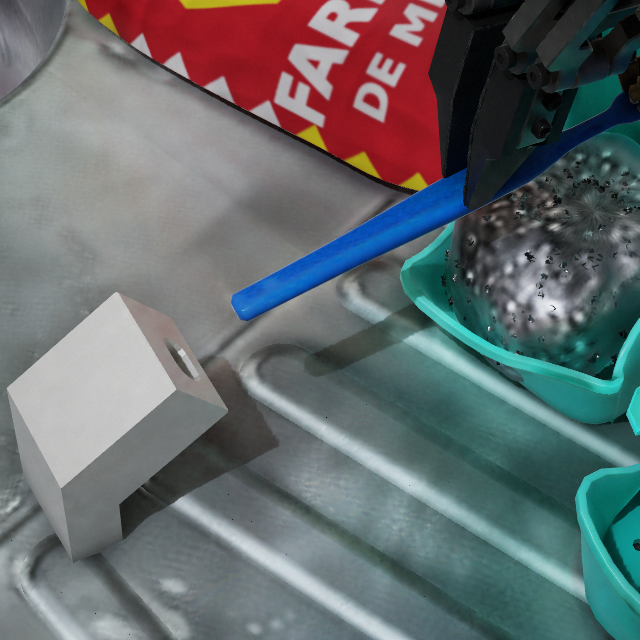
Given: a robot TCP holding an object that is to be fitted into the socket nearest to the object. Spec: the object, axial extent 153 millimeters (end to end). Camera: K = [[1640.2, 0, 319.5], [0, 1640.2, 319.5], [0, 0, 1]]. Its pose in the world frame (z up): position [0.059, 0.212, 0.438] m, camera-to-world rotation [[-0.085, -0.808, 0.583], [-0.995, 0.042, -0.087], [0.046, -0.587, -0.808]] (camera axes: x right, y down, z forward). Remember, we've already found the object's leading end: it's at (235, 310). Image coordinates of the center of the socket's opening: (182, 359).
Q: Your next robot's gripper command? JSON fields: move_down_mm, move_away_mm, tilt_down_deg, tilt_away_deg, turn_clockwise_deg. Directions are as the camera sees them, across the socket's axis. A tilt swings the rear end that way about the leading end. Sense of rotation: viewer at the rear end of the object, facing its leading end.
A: {"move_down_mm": 0.6, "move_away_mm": 0.4, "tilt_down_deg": -13, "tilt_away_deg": -23, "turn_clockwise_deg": 0}
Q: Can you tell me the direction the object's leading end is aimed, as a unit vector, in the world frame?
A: [-0.42, 0.90, -0.15]
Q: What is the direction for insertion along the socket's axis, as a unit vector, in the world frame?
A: [-0.33, 0.75, -0.57]
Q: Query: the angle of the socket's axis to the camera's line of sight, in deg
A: 74
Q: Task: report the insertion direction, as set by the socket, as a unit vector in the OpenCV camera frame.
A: [-0.75, 0.63, 0.20]
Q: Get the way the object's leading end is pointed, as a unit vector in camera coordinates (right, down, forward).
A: [-0.86, 0.46, -0.20]
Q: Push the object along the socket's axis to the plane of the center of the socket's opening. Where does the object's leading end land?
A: (180, 358)
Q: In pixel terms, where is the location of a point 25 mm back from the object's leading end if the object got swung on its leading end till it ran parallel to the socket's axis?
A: (302, 253)
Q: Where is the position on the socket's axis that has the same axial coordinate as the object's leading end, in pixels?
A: (236, 312)
